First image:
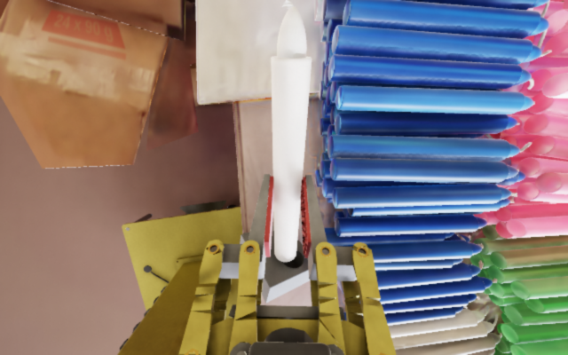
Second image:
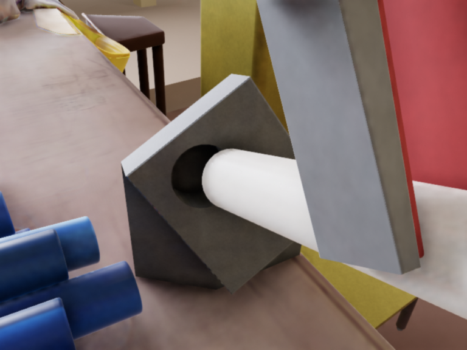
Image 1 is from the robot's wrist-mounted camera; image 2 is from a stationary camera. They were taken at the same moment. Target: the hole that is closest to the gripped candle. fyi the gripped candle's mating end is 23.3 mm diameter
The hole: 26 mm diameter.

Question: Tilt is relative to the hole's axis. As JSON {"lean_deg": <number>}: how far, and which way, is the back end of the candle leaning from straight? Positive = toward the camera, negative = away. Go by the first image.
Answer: {"lean_deg": 8}
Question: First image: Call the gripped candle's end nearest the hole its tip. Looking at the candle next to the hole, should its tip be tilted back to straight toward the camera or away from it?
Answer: Its tip should be tilted back toward the camera.
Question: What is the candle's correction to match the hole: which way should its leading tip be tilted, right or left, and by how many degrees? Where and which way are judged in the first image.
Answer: Left, 9 degrees
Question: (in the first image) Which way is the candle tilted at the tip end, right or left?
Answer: Right
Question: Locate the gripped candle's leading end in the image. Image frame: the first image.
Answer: (285, 252)
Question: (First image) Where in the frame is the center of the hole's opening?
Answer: (292, 257)
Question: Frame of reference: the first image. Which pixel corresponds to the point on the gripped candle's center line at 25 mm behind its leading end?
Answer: (285, 237)
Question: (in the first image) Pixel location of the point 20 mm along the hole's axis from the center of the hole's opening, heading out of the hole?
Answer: (296, 244)
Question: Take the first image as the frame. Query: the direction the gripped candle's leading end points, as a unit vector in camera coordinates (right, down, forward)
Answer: [-0.02, 0.83, 0.56]
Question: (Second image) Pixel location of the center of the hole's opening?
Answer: (203, 176)
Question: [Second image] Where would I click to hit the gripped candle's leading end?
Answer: (228, 178)
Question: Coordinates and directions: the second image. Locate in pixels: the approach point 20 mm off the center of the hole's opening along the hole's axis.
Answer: (217, 191)
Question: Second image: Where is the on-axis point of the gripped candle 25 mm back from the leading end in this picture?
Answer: (261, 188)
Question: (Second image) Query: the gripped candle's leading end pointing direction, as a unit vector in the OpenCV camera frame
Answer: [-0.47, -0.14, 0.87]
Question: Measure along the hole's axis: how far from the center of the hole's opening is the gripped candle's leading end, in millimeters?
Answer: 6 mm
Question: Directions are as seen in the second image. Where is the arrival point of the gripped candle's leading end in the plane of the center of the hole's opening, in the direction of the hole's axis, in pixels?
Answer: (224, 174)
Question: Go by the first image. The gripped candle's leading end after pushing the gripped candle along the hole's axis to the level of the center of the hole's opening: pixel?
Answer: (284, 256)
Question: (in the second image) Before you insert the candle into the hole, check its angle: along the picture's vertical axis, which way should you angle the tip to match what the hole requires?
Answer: Up
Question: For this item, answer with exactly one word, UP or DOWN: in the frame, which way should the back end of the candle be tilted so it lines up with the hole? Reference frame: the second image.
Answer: DOWN
